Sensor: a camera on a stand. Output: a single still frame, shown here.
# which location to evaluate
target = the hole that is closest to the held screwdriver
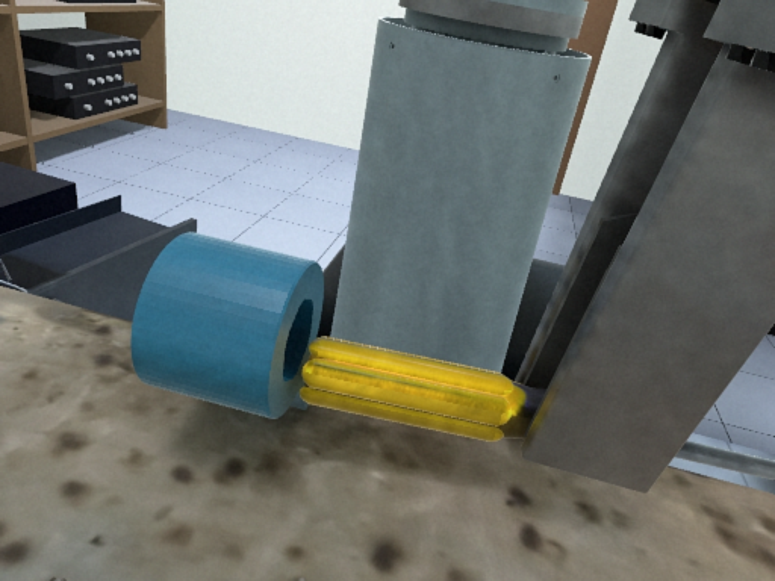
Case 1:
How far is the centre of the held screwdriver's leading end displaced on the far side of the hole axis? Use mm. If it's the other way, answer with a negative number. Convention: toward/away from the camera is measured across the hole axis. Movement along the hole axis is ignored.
9
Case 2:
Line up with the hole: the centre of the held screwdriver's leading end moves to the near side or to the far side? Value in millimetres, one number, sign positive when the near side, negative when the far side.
9
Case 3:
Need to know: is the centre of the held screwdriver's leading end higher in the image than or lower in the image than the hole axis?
Lower
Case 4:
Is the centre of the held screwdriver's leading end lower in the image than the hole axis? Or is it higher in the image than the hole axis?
Lower
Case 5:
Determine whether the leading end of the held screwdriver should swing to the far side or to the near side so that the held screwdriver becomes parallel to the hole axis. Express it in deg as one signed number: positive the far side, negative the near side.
6
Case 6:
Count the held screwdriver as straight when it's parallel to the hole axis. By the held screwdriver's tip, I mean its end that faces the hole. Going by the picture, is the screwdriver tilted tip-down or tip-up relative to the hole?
tip-down
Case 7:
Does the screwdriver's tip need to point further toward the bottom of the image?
No
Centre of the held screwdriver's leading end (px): [306, 367]
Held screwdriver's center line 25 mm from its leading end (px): [406, 388]
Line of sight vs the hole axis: 76°
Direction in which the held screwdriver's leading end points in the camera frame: [-0.98, -0.21, 0.00]
